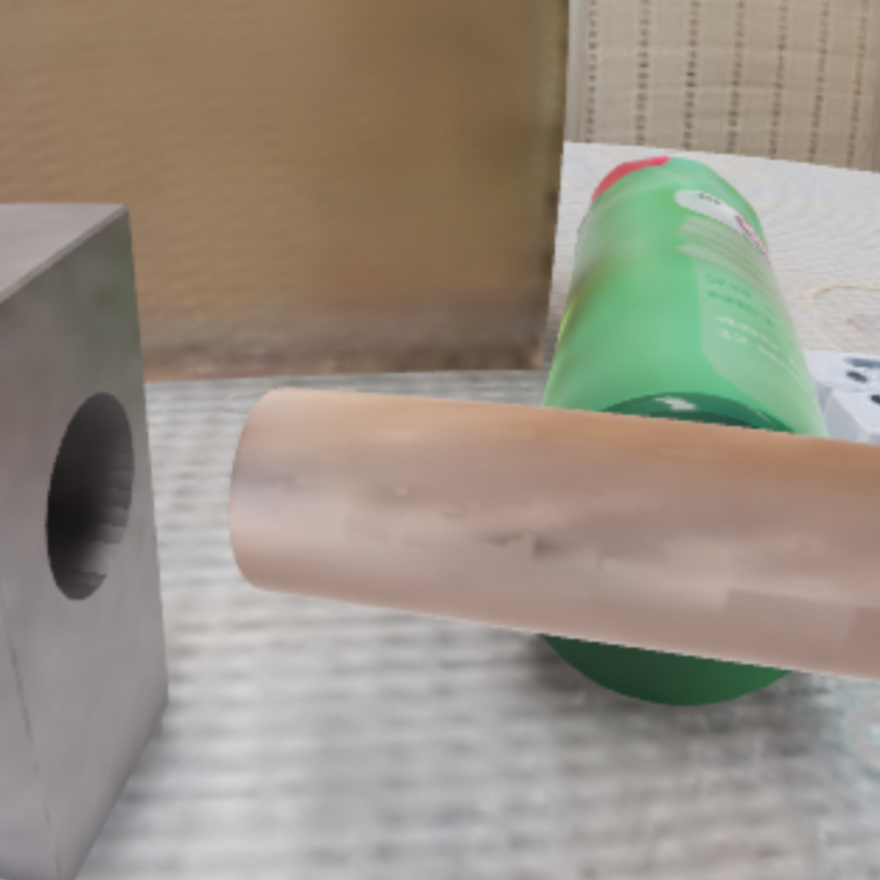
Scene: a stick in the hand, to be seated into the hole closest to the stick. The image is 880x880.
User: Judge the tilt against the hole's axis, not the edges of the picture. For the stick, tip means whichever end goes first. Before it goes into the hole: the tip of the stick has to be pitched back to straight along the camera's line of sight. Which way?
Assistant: Toward the lens
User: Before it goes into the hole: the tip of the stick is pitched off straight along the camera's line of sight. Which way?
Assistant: Away from the lens
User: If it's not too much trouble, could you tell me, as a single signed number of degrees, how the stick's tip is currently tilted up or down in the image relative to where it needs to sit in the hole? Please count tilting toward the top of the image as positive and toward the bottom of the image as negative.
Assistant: -2°
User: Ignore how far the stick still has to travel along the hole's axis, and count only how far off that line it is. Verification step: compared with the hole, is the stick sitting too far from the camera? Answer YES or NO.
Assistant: YES
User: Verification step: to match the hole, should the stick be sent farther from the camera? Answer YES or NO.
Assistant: NO
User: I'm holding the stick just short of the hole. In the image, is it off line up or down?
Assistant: up
